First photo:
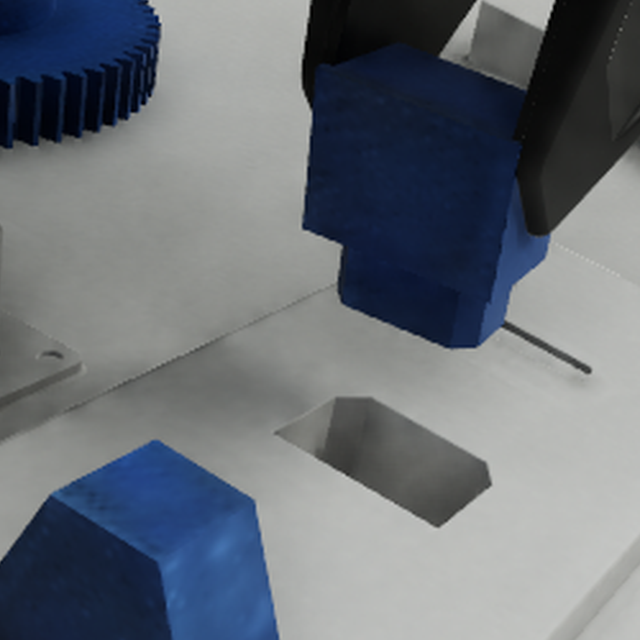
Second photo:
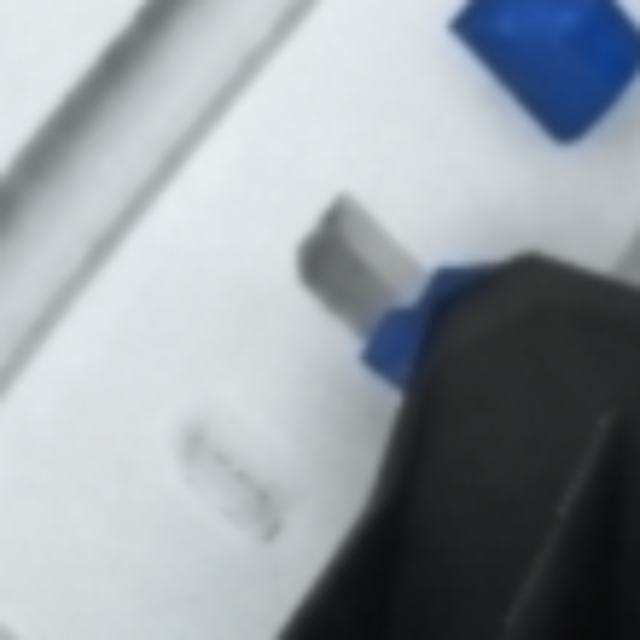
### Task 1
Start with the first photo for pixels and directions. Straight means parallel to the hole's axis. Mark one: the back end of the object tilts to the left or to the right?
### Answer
left

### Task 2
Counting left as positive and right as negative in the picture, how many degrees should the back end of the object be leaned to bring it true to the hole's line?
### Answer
-4°

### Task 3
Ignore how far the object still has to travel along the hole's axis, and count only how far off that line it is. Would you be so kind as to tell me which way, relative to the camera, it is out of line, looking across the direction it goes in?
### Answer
Away from the camera

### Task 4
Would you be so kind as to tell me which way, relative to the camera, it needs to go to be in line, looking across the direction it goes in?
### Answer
Toward the camera

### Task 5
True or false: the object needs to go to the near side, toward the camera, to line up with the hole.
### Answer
True

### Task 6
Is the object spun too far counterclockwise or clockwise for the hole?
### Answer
Counterclockwise

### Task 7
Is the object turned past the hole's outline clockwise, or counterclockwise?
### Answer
counterclockwise

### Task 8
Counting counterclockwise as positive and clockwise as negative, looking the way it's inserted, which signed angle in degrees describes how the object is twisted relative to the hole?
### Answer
5°
